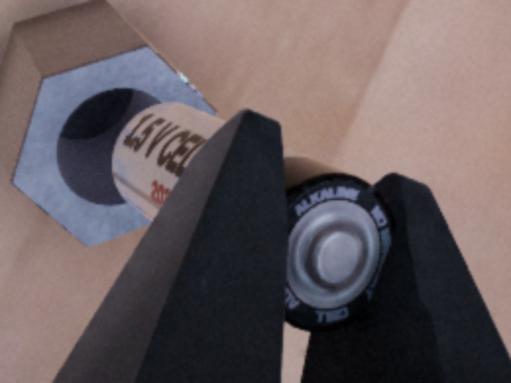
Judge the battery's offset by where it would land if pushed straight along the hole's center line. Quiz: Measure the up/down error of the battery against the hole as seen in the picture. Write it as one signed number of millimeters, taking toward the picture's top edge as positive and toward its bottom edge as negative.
+3.4 mm

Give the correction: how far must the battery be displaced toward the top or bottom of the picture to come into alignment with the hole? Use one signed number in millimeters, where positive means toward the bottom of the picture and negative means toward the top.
+3.4 mm

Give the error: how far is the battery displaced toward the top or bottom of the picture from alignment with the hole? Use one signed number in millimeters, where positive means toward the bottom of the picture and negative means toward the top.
-3.4 mm

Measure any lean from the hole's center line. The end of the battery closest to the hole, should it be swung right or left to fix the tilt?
It should be swung right.

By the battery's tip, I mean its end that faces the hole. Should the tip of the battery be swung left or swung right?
It should be swung right.

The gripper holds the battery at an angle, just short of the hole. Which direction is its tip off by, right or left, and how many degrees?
Left, 5 degrees

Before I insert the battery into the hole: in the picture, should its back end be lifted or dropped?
Dropped

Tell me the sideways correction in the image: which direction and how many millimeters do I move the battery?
Left, 2.9 mm
